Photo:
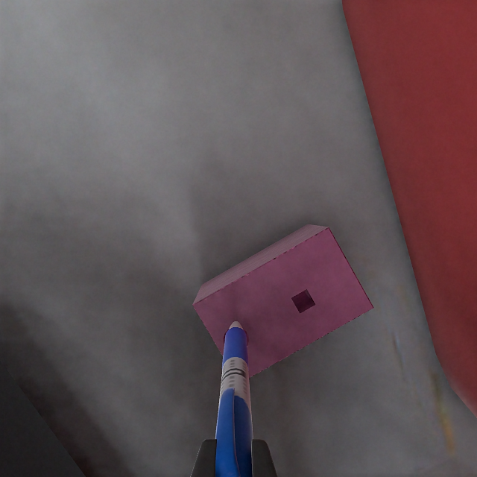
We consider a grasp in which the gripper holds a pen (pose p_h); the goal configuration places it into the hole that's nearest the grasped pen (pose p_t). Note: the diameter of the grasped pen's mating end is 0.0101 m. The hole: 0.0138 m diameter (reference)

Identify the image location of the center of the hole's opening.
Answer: (236,339)

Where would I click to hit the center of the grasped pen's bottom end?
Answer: (236,325)

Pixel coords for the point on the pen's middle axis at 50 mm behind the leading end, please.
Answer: (235,359)

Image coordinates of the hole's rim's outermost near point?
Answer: (236,326)

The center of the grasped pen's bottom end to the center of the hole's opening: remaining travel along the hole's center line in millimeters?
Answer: 3.0 mm

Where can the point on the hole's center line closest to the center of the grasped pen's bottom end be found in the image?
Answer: (236,341)

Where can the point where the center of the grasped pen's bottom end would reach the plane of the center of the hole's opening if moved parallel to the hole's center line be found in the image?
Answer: (236,323)

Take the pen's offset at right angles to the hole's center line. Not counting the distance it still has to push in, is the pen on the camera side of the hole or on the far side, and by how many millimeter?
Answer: On the camera side, 8.7 mm.

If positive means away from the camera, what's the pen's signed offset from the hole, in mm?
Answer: -8.7 mm

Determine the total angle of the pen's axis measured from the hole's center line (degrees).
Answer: 0°
